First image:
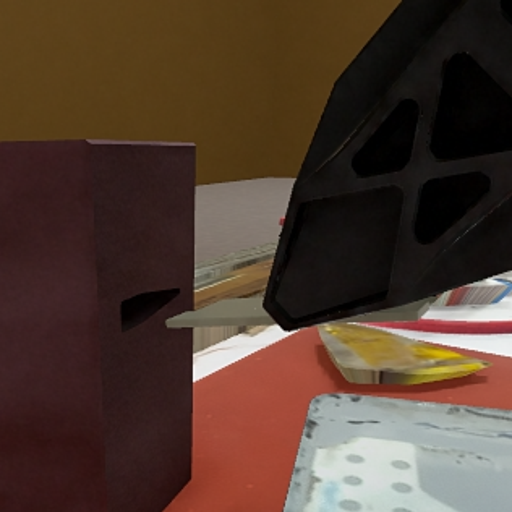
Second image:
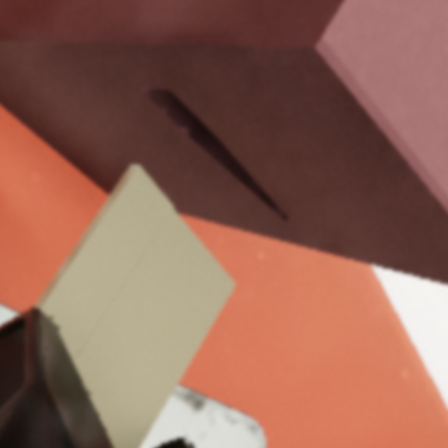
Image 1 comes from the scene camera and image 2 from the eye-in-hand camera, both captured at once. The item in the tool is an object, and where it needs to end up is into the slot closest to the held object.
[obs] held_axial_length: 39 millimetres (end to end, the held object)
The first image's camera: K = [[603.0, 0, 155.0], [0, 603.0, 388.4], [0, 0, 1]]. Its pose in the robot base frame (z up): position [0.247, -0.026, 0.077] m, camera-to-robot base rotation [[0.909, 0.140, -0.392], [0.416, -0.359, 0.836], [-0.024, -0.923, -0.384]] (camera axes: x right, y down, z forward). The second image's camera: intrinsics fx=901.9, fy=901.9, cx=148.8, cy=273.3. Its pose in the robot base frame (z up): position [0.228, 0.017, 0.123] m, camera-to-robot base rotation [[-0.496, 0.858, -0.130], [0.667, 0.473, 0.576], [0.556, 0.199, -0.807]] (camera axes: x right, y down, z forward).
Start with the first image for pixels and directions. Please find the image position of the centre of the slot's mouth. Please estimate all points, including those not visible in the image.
[153, 303]
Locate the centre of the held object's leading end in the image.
[196, 311]
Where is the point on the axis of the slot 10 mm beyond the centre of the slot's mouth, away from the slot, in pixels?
[204, 308]
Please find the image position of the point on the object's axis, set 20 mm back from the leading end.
[304, 306]
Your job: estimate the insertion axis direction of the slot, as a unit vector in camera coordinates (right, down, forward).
[-0.89, -0.15, 0.42]
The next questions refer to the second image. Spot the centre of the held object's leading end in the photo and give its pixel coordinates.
[188, 227]
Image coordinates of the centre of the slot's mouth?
[225, 158]
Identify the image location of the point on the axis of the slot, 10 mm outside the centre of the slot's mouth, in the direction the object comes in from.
[175, 239]
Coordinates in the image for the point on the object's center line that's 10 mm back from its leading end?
[139, 303]
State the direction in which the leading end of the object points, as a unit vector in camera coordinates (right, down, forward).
[0.50, -0.79, 0.36]
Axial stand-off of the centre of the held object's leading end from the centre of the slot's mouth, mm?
7.8 mm
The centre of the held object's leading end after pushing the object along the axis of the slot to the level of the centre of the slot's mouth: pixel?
[226, 165]
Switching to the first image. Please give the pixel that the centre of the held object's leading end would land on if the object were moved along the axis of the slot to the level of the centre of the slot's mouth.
[156, 307]
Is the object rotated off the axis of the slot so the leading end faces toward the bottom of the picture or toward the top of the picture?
down
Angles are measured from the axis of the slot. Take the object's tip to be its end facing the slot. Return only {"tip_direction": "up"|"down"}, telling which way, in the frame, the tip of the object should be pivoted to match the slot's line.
{"tip_direction": "up"}
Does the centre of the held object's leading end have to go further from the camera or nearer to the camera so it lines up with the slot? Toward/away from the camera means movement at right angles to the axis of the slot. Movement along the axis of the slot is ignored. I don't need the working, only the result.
nearer
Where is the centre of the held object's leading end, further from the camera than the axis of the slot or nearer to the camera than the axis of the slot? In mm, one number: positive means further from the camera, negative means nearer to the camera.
1.6
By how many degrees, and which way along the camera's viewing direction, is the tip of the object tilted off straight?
10° away from the camera
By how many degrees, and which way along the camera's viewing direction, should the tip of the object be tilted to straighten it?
10° toward the camera
